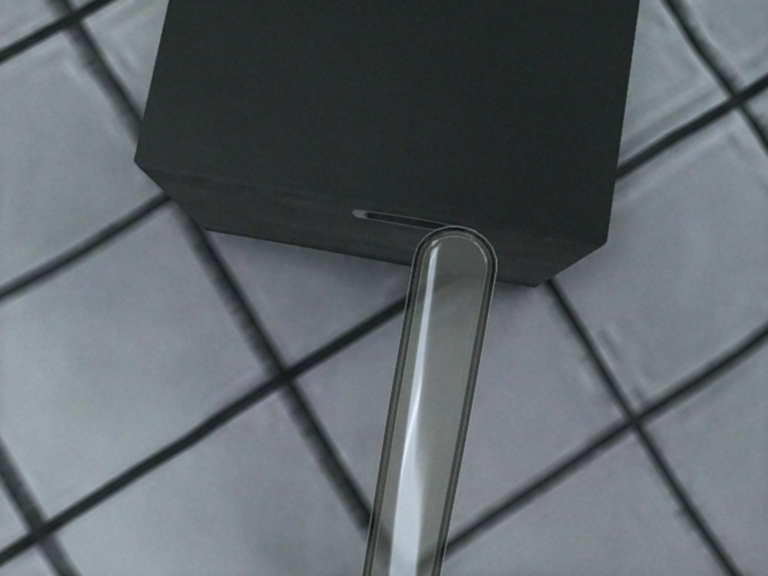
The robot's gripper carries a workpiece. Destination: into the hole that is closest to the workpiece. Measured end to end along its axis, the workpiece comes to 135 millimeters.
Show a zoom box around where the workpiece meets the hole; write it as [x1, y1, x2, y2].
[270, 140, 690, 560]
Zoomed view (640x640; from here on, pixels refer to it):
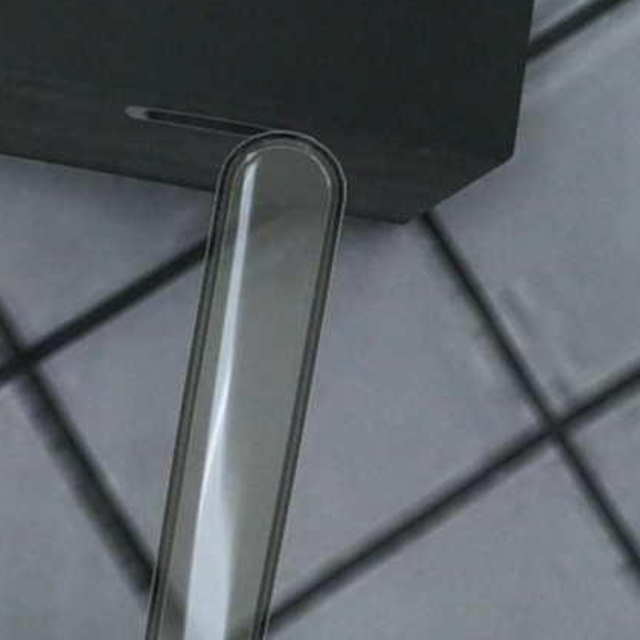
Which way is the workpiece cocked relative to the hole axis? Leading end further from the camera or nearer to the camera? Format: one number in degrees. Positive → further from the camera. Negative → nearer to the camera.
-11
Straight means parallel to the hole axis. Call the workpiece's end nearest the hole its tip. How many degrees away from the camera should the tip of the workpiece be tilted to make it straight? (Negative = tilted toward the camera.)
11°
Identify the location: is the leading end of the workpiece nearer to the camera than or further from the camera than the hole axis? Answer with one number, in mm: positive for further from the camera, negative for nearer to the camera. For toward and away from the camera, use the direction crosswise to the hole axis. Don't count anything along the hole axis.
-3.8
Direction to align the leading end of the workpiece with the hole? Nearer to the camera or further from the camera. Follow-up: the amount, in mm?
3.8 mm further
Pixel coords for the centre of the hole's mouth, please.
(220, 126)
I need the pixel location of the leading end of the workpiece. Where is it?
(291, 132)
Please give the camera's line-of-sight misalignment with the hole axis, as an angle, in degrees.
78
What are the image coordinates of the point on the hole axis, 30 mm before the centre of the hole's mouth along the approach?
(161, 479)
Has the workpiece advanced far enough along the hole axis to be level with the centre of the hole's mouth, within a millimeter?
Yes
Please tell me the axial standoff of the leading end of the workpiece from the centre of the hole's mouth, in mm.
0.4
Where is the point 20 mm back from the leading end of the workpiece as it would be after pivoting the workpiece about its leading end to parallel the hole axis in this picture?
(252, 375)
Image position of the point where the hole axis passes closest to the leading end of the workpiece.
(220, 130)
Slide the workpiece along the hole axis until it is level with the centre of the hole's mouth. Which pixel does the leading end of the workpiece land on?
(292, 127)
